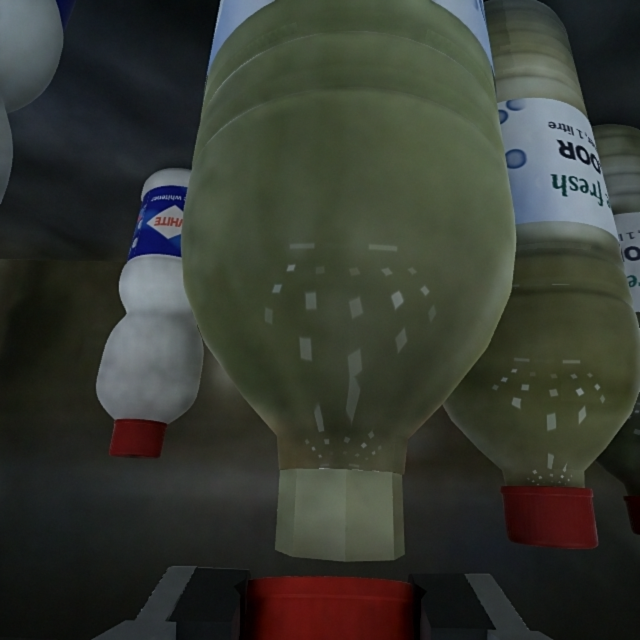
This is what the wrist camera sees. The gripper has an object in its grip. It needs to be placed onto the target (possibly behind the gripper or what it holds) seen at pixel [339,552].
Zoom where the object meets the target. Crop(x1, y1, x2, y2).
crop(140, 360, 420, 640)
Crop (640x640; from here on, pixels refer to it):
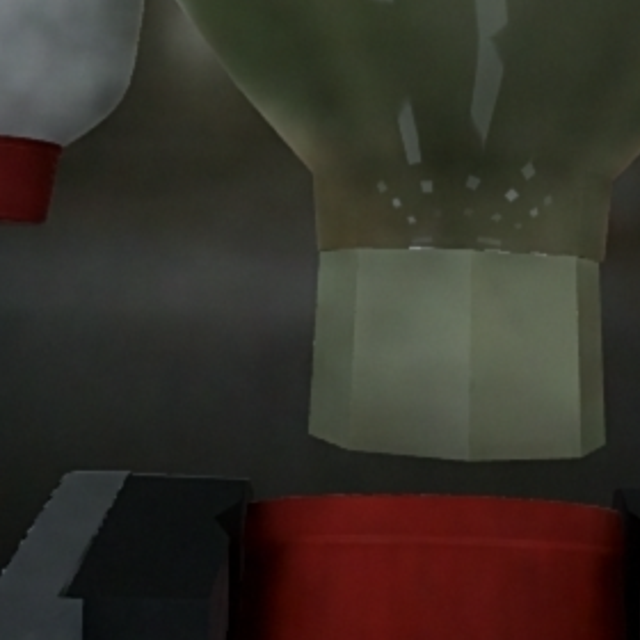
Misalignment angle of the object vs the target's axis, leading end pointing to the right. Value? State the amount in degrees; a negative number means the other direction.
-1
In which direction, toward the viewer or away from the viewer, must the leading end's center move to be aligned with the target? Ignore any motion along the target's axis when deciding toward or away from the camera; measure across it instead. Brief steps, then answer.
Leading end at (432, 511), target at (455, 439)
Gap along the axis ≈ 5.0 mm
Pushed straight on, it lands at (434, 442)
Its miss has a component of 3.6 px toward the viewer
Scale that way ≈ 1.43 px/mm
Offset = 3.6 / 1.43 = 2.5 mm
So: Away
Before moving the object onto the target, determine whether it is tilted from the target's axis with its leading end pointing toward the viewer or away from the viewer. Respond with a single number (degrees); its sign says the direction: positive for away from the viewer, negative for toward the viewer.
+13
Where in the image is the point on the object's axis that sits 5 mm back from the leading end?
(431, 585)
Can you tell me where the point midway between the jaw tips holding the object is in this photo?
(430, 556)
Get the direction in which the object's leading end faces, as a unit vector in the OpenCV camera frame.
[0.02, -0.82, 0.58]
